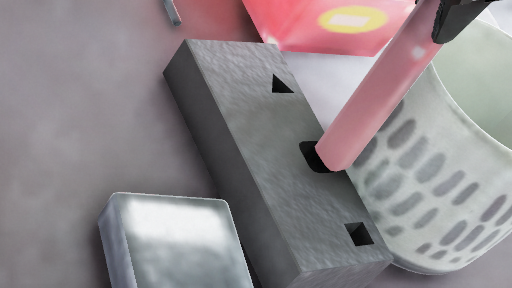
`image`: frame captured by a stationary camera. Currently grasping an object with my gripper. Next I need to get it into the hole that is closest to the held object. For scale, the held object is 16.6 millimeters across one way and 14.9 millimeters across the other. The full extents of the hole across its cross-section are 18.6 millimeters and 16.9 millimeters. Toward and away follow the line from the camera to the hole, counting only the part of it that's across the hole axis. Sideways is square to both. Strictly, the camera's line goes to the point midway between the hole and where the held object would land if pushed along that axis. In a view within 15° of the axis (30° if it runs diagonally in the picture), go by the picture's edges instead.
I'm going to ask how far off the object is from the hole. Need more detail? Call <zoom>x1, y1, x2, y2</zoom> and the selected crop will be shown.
<zoom>270, 50, 410, 190</zoom>
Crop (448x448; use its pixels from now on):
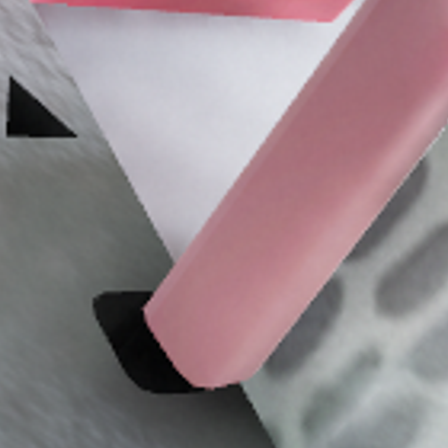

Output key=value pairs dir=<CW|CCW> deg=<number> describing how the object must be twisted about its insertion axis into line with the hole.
dir=CW deg=6

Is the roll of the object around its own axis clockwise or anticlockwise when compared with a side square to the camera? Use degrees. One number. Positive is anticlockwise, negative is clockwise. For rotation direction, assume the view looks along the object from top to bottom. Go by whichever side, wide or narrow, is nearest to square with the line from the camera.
-28

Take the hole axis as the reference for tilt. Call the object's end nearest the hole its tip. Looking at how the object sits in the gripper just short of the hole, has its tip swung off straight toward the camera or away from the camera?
Its tip has swung 5° away from the camera.

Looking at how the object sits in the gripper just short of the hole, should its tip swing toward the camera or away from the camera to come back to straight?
Its tip should swing 5° toward the camera.

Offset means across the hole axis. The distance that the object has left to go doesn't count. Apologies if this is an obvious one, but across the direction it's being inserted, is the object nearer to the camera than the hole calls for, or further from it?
further

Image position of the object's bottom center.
[200, 339]

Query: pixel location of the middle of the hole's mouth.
[152, 342]

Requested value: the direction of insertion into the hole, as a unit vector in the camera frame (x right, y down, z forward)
[-0.49, 0.61, 0.62]

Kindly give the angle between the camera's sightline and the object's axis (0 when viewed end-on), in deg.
49

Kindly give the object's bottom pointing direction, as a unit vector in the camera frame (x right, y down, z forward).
[-0.40, 0.61, 0.68]

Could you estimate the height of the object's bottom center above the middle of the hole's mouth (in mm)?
2.3

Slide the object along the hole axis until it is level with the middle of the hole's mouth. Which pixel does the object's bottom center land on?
[192, 349]
